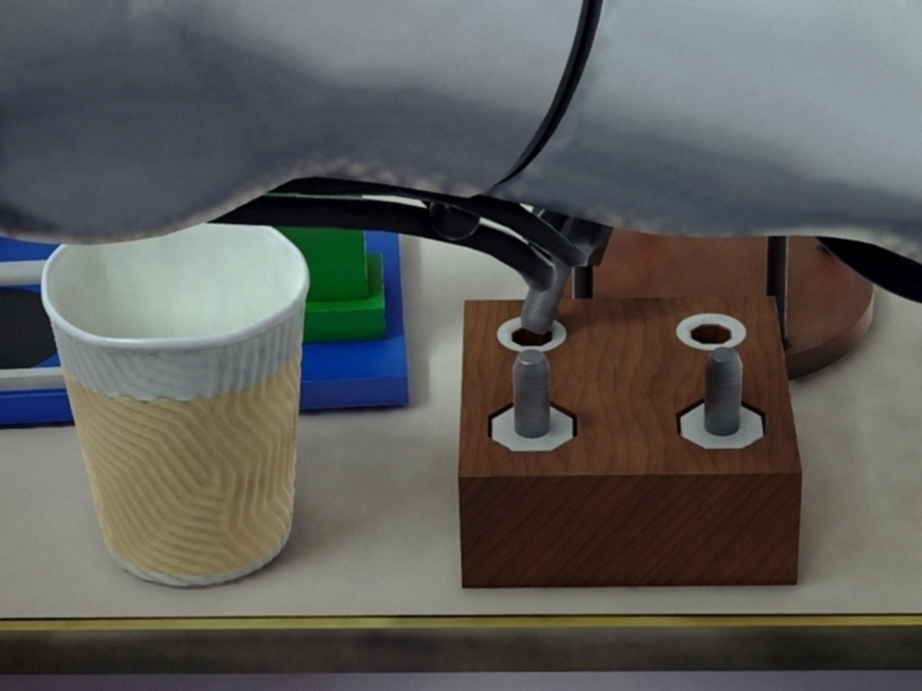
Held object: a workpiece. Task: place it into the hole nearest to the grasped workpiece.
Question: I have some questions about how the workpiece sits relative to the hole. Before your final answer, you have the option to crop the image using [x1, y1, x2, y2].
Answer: [420, 210, 630, 420]
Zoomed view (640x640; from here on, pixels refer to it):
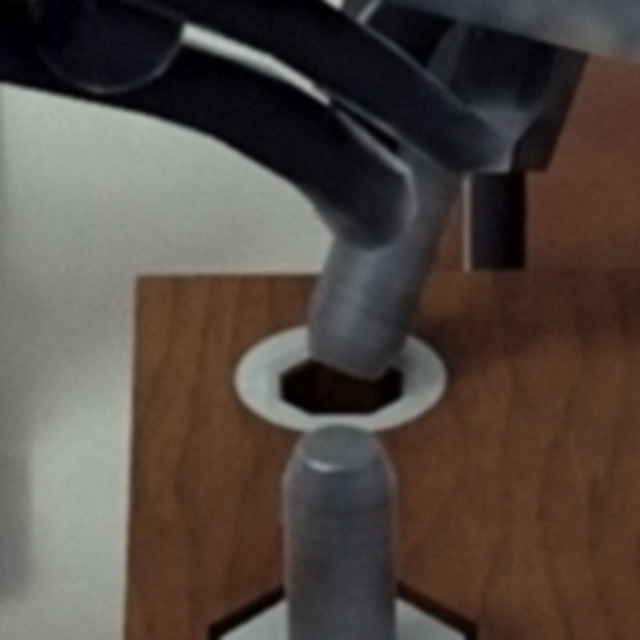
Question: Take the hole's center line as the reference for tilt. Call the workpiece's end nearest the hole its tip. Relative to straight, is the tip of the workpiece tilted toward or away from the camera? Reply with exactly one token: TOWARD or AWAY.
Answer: TOWARD
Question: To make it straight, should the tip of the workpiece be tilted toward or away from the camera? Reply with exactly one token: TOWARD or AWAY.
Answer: AWAY
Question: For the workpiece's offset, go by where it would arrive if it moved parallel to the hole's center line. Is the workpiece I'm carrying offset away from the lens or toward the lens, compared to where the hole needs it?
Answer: It's offset toward the lens.
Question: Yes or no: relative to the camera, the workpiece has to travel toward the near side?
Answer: No
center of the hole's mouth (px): (340,377)
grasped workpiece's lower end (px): (342,366)
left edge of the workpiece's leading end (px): (301,352)
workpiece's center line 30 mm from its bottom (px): (449,71)
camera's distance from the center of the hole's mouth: 77.6 cm
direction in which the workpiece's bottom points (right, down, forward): [-0.33, 0.93, 0.15]
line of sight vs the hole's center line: 58 deg
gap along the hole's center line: 2.4 mm
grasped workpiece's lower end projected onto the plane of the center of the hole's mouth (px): (342,388)
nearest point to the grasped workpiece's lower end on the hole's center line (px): (340,356)
